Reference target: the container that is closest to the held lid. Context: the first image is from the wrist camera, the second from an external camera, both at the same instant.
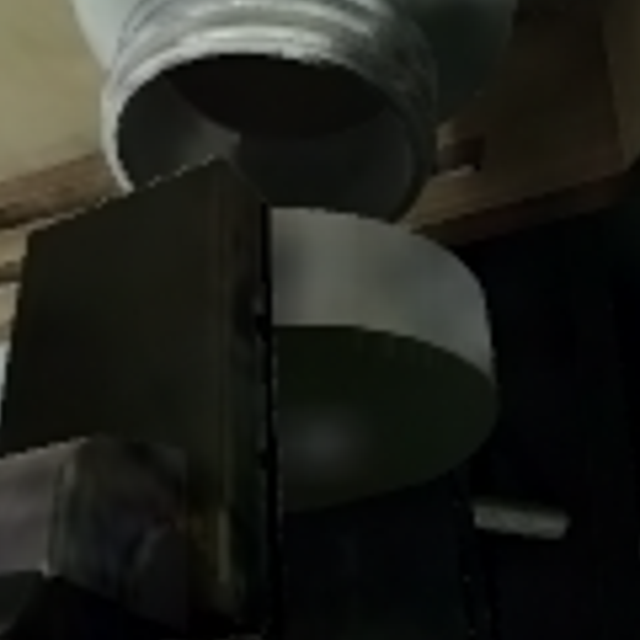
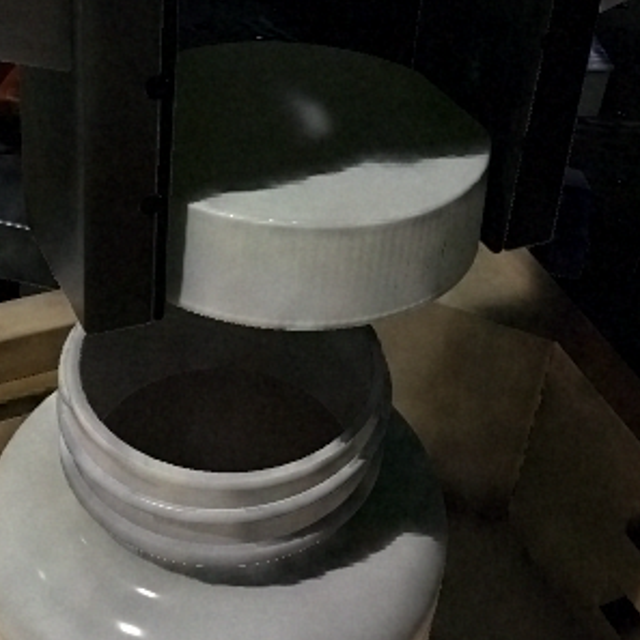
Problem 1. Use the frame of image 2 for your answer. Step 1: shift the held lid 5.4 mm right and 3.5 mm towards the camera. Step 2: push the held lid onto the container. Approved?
Not yet. That move goes the wrong way. Tilt the held lid's tail end 7 degrees towards the camera, pivoting on its leading end. Shift the held lid 5.4 mm left and 3.5 mm towards the camera. Then guide it straight on.
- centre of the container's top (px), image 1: [263, 162]
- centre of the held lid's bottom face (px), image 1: [283, 333]
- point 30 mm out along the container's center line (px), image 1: [226, 418]
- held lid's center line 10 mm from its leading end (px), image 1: [287, 423]
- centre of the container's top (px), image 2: [226, 357]
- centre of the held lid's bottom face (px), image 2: [288, 216]
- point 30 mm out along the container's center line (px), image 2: [240, 134]
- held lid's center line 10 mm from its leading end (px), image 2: [295, 131]
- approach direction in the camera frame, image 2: [-0.12, 0.80, 0.59]
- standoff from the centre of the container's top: 17.6 mm
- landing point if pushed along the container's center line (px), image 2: [276, 337]
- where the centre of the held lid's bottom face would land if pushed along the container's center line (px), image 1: [299, 195]

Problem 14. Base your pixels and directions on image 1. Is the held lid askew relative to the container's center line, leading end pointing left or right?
left

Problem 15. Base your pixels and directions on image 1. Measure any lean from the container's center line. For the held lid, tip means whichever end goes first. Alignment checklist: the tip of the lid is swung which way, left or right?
left
